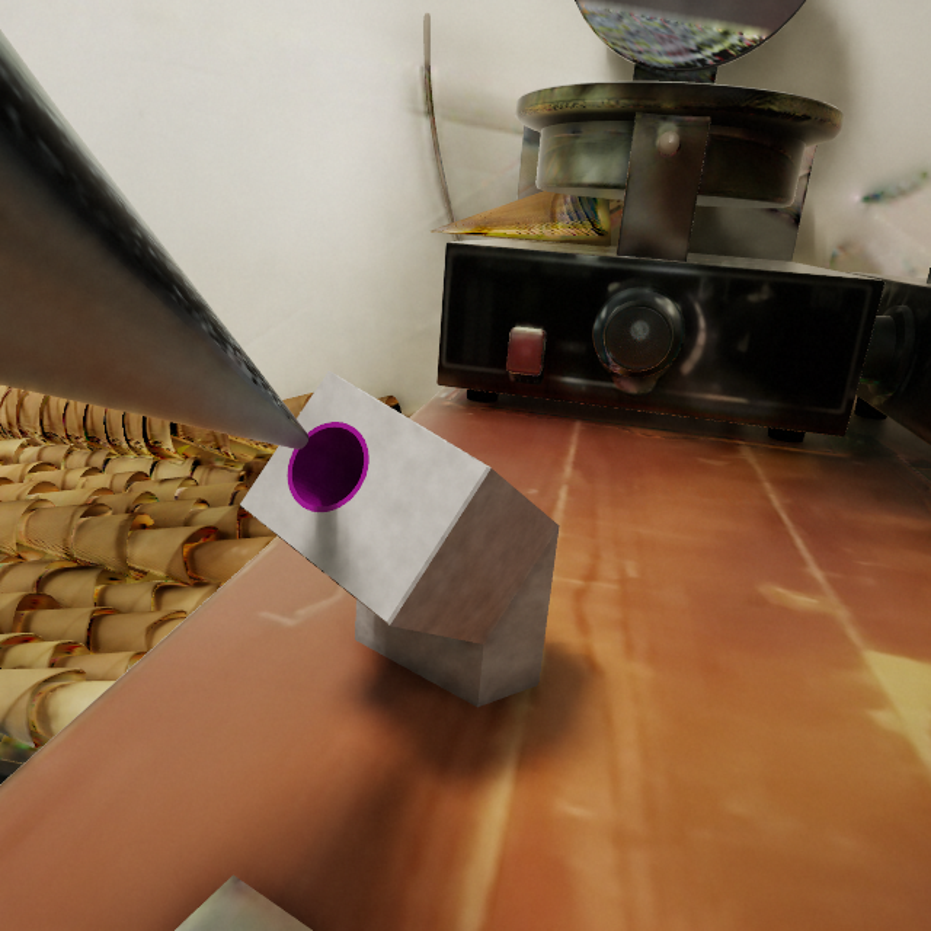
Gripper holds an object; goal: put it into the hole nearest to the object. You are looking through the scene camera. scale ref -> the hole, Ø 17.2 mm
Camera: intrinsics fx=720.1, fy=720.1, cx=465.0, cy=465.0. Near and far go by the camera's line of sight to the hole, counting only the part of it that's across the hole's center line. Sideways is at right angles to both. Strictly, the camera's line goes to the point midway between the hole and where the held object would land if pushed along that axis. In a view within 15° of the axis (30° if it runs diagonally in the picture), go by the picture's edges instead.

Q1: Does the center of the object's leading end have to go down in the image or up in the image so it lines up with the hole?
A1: Down
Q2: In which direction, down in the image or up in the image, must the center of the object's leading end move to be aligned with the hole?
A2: Down
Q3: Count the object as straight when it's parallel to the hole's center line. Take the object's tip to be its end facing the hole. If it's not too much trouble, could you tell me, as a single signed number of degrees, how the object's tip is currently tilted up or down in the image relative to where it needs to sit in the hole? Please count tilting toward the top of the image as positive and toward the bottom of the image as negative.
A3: -2°
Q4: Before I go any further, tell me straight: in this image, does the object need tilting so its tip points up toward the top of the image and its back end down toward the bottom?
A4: Yes
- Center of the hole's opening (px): x=327, y=466
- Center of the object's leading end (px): x=305, y=443
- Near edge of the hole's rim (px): x=357, y=483
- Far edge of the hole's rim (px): x=298, y=450
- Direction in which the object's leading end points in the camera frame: [0.35, 0.32, 0.88]
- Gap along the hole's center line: 8.8 mm
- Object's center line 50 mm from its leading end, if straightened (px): x=97, y=327
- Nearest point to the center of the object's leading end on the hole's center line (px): x=303, y=453
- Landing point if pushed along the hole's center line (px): x=329, y=456
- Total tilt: 2°
